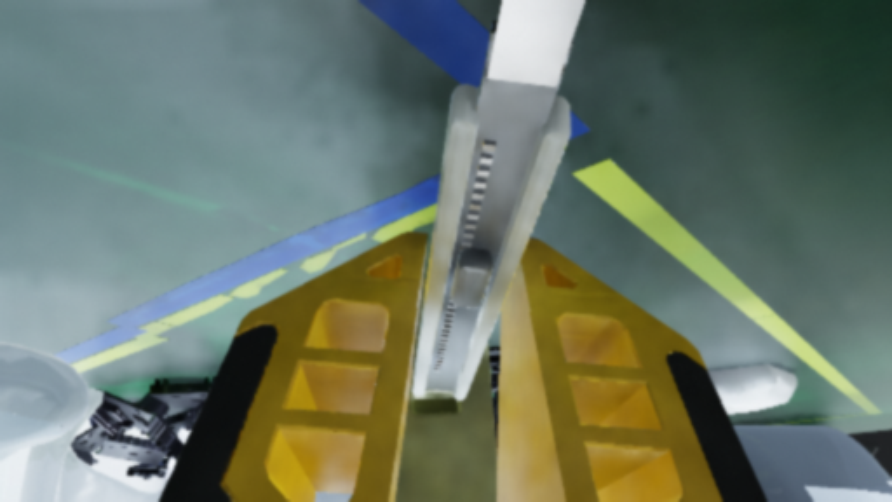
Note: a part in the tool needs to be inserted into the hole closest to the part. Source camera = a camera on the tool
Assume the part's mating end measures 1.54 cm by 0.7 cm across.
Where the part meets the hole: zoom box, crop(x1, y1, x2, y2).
crop(330, 290, 510, 470)
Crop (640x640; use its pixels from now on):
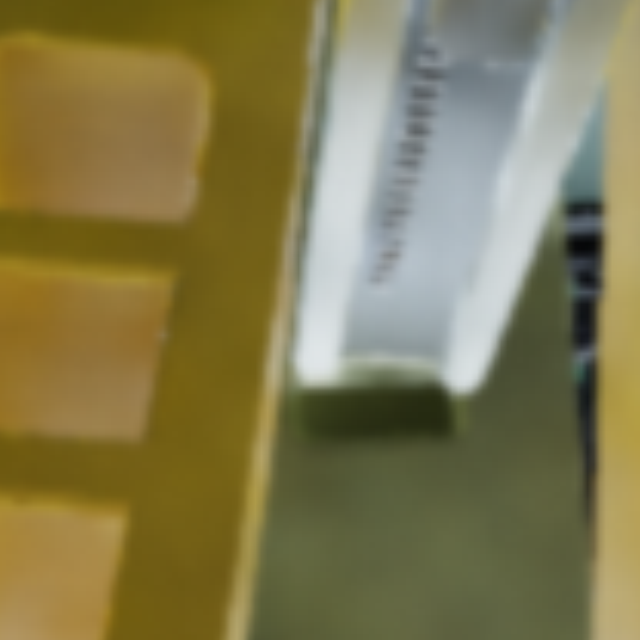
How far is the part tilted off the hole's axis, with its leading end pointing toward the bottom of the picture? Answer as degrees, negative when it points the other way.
6
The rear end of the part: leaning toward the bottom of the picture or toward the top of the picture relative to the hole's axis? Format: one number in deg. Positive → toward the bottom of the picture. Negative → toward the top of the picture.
-6
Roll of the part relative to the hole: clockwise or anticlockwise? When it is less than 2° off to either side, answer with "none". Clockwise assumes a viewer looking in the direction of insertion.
Clockwise
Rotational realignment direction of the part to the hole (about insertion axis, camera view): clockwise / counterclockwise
counterclockwise
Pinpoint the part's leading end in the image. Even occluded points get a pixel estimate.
(389,345)
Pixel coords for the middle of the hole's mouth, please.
(378,397)
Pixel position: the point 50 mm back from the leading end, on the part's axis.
(453,99)
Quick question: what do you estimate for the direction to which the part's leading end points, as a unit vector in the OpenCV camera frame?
[-0.09, 0.49, 0.87]
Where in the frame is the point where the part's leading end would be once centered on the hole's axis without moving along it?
(392,345)
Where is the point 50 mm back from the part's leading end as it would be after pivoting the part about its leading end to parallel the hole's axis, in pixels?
(433,177)
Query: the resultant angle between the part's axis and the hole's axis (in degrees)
6°
